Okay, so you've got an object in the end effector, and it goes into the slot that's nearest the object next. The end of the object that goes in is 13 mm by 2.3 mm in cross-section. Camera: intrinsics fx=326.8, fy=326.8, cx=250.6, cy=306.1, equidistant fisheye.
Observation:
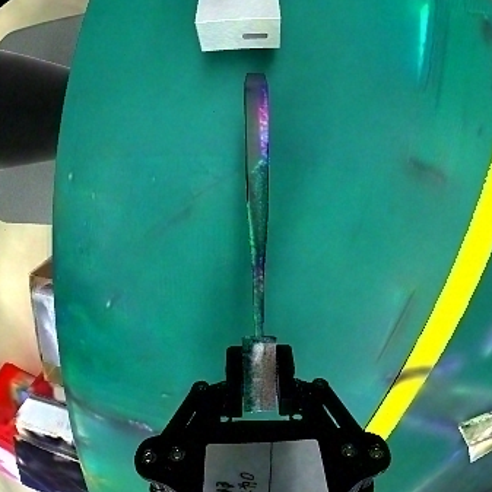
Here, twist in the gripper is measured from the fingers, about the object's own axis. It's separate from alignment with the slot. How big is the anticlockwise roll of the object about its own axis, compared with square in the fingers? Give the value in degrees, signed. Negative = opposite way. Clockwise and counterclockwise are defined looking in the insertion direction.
-6
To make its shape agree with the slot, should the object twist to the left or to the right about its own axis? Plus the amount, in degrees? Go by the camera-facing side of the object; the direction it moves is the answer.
left, 9°
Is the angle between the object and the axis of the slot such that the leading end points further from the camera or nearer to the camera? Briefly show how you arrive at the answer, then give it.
If it were straight, the object would be seen about 46° from end-on
It's seen about 56° from end-on
Its back end leans 56 - 46 = 10° further from the camera, so its leading end points nearer to the camera
Answer: nearer
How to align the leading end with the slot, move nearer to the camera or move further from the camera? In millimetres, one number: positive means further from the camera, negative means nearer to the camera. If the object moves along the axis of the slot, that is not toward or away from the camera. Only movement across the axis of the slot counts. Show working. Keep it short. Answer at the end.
Leading end at [255, 73], slot at [255, 36]
Gap along the axis ≈ 35.2 mm
Pushed straight in, it lands at [254, 36]
Its miss has a component of 0.1 px further from the camera
Scale that way ≈ 1.15 px/mm
Offset = 0.1 / 1.15 = 0.1 mm
Answer: -0.1
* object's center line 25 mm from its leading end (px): [256, 111]
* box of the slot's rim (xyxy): [242, 33, 267, 39]
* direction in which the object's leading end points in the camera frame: [-0.01, -0.99, -0.12]
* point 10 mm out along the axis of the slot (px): [255, 45]
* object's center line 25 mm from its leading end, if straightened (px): [256, 106]
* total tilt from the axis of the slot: 10°
